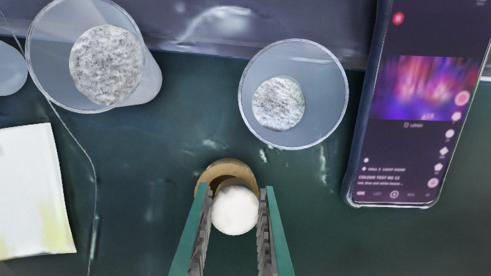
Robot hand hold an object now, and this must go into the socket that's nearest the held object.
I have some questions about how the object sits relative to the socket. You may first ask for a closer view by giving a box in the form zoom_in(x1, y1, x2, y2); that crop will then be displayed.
zoom_in(190, 130, 310, 250)
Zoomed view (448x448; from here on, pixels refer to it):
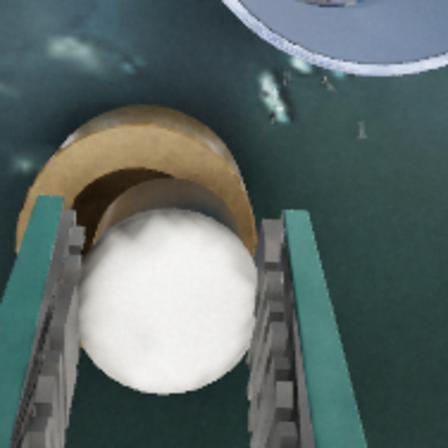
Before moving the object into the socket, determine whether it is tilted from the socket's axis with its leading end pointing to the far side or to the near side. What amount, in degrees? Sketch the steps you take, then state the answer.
If it were straight, the object would be seen about 20° from end-on
It's seen about 23° from end-on
Its rear end leans 23 - 20 = 3° to the far side, so its leading end points to the near side
Answer: near side, 3°
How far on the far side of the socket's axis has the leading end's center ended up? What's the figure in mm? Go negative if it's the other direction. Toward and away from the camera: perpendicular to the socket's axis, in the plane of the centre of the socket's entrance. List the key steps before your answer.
Leading end at [168, 248], socket at [136, 243]
Gap along the axis ≈ 3.2 mm
Pushed straight in, it lands at [168, 242]
Its miss has a component of 4.8 px to the near side
Scale that way ≈ 5.11 px/mm
Offset = 4.8 / 5.11 = 0.9 mm
Answer: -0.9
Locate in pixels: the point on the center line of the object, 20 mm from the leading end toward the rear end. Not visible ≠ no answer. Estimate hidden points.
[168, 299]
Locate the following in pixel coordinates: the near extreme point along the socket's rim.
[146, 167]
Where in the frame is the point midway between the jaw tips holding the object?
[168, 257]
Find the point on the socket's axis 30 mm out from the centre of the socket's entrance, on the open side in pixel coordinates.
[122, 314]
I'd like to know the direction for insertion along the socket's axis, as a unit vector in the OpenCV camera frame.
[-0.04, -0.04, 1.00]
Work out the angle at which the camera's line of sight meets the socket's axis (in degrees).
20°
